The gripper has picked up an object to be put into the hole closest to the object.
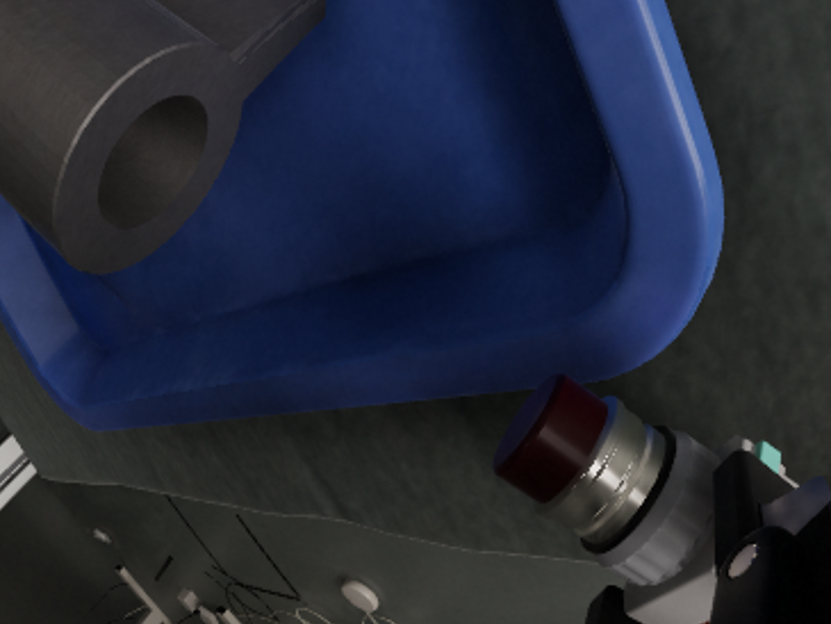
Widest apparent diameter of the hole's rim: 153 px
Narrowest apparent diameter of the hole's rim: 81 px
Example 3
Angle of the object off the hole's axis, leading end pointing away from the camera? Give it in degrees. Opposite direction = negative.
-11
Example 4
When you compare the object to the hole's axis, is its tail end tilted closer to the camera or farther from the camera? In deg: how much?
11 degrees farther
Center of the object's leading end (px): (523, 419)
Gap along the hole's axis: 87.7 mm
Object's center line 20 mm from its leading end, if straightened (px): (621, 484)
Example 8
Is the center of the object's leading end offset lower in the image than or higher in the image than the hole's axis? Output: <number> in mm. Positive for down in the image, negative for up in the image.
-2.5
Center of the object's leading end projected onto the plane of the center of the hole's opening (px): (161, 151)
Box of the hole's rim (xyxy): [98, 95, 208, 229]
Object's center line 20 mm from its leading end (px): (616, 482)
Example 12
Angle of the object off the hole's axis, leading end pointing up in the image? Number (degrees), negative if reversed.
0
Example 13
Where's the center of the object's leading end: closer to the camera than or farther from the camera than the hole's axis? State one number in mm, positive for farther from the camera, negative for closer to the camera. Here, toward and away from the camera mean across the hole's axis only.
-0.7
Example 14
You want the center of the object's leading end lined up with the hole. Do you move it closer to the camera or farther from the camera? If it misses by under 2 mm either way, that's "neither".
neither
